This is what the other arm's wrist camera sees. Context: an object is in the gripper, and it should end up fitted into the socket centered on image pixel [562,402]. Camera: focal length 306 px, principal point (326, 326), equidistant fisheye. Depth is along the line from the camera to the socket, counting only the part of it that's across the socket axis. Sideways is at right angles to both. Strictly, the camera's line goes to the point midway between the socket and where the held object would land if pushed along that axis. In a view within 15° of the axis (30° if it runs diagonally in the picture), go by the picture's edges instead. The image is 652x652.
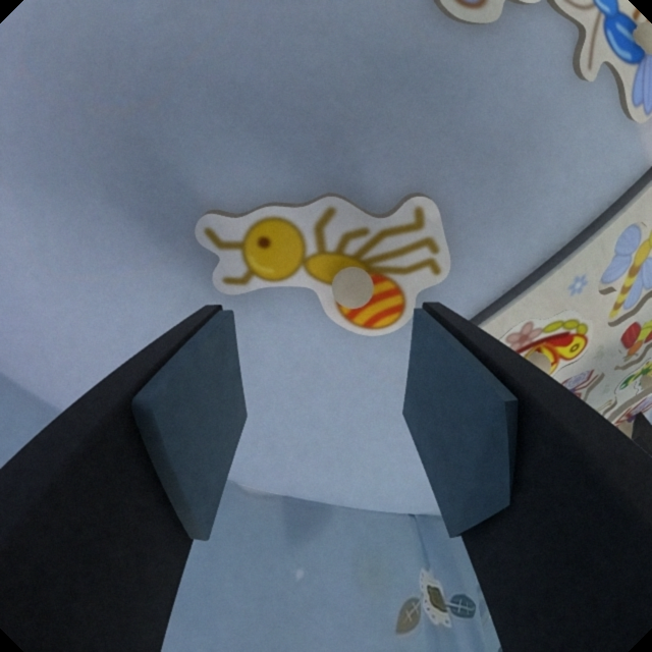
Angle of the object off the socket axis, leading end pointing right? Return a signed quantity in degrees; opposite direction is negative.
1
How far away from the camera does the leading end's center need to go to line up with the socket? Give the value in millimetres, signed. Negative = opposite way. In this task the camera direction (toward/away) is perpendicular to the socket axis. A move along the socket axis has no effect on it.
11.9
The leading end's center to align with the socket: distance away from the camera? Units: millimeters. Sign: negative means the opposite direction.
11.9
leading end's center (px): (619, 420)
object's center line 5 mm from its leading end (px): (623, 428)
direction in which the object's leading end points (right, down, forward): [-0.02, -0.69, 0.73]
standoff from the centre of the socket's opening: 35.3 mm
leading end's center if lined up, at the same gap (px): (583, 449)
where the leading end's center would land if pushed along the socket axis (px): (593, 373)
